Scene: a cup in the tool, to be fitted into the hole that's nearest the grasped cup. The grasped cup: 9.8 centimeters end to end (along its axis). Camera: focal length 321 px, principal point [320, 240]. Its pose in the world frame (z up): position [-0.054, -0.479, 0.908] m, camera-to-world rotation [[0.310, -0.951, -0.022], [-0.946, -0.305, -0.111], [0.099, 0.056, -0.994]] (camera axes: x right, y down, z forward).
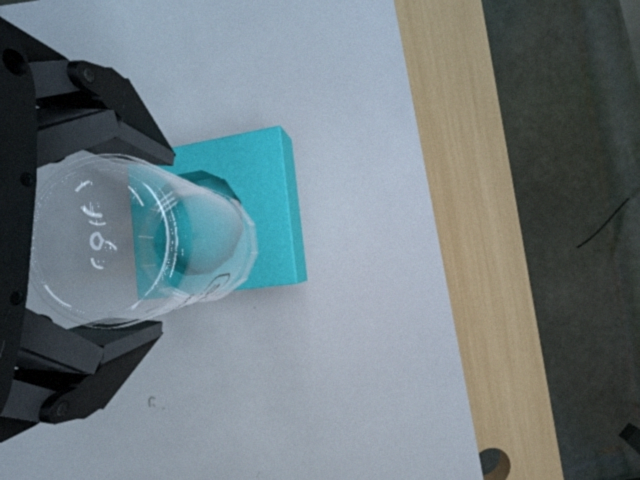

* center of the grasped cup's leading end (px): [204, 245]
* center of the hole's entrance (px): [194, 222]
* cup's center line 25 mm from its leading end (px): [187, 244]
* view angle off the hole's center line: 33 deg
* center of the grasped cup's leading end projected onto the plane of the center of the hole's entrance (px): [209, 245]
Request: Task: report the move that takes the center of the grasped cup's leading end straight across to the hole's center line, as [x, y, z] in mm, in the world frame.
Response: [11.5, 16.0, -5.3]
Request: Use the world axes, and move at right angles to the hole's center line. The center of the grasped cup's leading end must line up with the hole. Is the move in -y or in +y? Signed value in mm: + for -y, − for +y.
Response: -16.0
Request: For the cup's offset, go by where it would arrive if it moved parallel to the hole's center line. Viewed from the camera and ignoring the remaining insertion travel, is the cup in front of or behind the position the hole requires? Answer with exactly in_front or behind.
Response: in_front
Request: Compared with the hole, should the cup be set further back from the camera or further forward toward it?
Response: Further back
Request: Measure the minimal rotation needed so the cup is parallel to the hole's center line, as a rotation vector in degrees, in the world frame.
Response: [-7, -2, 1]
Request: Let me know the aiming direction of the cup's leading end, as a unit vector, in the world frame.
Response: [-0.04, -0.19, -0.98]
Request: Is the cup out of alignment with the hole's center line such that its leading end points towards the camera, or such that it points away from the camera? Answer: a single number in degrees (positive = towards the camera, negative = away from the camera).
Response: -8
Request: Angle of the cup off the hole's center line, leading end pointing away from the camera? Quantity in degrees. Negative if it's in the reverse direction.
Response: 8
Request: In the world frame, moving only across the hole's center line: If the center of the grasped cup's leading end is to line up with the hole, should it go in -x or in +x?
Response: +x
